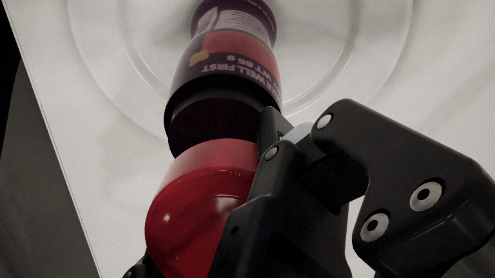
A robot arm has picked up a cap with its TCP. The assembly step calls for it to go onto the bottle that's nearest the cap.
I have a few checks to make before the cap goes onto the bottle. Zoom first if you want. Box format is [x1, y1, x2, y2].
[130, 38, 370, 278]
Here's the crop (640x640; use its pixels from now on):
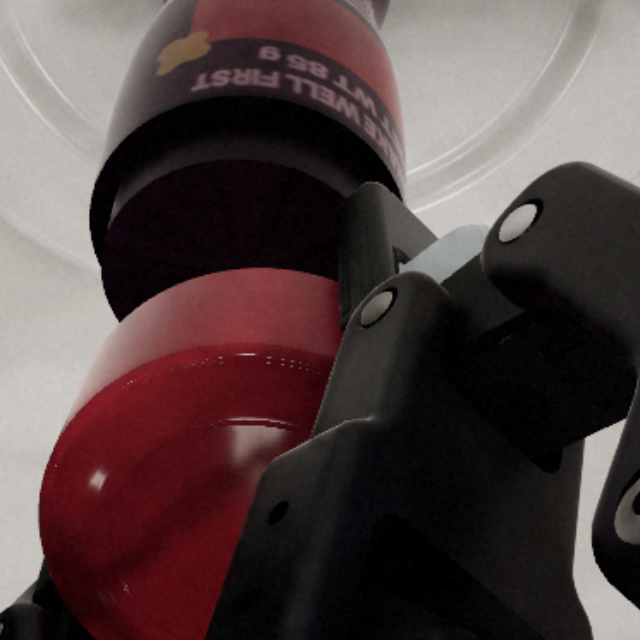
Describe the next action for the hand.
Tilt the cap's rear end 2.4° right and 13.0° away from the camera, pivoting on its leading end. Shift the cap 5 mm left and 2 mm toward the camera. Then push it straight on.
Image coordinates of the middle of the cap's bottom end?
(267, 441)
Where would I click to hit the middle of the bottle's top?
(243, 279)
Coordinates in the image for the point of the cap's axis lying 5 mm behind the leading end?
(264, 462)
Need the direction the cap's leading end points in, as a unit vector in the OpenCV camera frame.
[0.04, -0.41, 0.91]
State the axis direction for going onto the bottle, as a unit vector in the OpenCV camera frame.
[0.02, -0.60, 0.80]
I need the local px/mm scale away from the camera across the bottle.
5.3
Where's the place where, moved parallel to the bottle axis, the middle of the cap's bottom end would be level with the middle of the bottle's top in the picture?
(278, 293)
